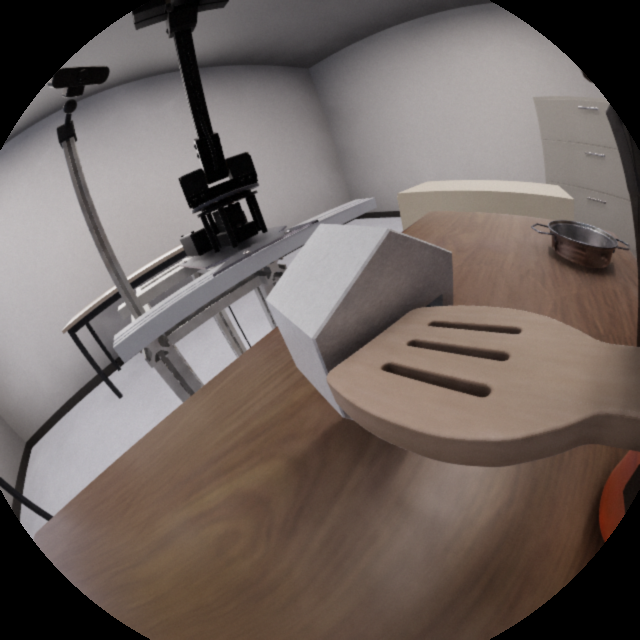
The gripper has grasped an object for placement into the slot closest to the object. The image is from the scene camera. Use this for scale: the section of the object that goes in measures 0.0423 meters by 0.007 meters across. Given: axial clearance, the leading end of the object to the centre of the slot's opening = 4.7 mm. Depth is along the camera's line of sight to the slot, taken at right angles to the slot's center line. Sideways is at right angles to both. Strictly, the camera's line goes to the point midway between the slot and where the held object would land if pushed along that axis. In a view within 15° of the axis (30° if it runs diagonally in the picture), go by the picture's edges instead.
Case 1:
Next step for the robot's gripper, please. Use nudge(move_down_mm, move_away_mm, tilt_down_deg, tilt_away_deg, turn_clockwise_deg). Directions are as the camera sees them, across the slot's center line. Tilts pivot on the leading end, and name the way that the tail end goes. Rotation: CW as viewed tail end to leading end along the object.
nudge(-7.7, 14.5, 15, 7, -4)
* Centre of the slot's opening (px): (405, 332)
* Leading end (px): (378, 347)
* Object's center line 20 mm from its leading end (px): (441, 360)
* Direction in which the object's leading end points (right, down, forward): [-0.52, -0.06, 0.85]
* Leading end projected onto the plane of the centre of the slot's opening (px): (367, 340)
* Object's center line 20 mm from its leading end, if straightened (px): (436, 384)
